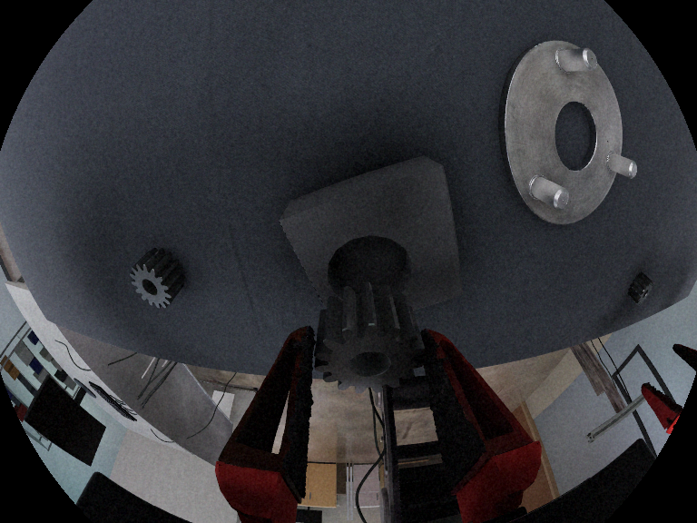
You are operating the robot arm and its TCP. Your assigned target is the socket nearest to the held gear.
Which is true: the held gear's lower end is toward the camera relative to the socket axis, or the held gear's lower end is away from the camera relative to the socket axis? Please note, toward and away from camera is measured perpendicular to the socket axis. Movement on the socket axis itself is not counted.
away
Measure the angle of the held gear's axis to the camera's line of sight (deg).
42°
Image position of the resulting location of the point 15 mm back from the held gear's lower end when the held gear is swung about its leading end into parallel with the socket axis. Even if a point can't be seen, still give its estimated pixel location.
[368, 347]
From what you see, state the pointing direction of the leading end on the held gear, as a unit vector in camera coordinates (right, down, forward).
[0.00, -0.47, 0.88]
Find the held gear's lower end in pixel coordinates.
[366, 321]
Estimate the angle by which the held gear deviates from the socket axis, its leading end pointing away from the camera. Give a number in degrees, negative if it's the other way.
4
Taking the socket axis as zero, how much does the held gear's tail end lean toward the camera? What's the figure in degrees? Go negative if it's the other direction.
4
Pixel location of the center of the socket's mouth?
[370, 274]
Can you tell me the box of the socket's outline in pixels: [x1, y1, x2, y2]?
[327, 236, 411, 306]
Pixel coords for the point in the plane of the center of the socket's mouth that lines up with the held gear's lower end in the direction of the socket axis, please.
[362, 281]
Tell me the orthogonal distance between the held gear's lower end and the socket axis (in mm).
5.8 mm
